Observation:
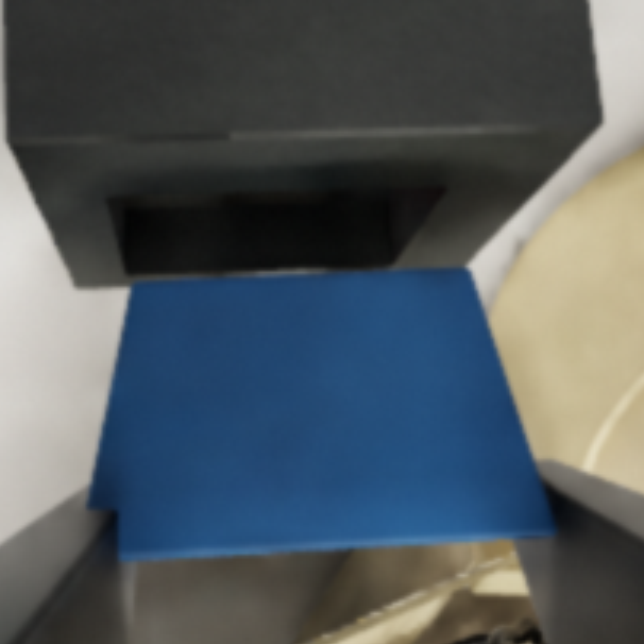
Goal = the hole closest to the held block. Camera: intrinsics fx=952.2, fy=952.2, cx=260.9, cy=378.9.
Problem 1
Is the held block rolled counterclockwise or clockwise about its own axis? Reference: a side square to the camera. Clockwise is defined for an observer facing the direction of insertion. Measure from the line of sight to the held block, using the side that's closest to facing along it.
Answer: clockwise

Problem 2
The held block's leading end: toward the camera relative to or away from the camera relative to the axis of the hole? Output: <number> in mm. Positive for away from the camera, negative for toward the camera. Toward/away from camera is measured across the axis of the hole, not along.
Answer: -14.6

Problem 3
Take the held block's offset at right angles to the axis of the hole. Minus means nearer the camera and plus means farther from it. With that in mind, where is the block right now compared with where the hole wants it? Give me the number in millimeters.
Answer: -14.6 mm

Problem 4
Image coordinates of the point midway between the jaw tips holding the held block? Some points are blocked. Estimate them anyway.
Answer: [314, 513]

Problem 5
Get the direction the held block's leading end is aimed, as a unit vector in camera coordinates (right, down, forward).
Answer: [-0.05, -0.99, 0.14]

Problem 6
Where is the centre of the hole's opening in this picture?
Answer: [268, 236]

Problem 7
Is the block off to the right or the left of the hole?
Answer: It's off to the right.

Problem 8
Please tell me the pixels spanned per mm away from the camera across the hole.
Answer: 2.3

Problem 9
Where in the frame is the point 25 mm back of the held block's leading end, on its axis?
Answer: [304, 513]

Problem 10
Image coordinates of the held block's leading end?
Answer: [291, 306]

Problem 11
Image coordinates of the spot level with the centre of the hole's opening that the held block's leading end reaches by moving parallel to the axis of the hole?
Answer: [284, 197]

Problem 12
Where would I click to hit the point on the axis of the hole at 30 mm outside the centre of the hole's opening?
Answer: [282, 450]

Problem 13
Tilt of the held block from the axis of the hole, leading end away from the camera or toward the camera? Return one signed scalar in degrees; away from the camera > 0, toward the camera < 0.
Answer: -1.6

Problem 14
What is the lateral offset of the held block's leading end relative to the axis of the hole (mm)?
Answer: 14.8 mm
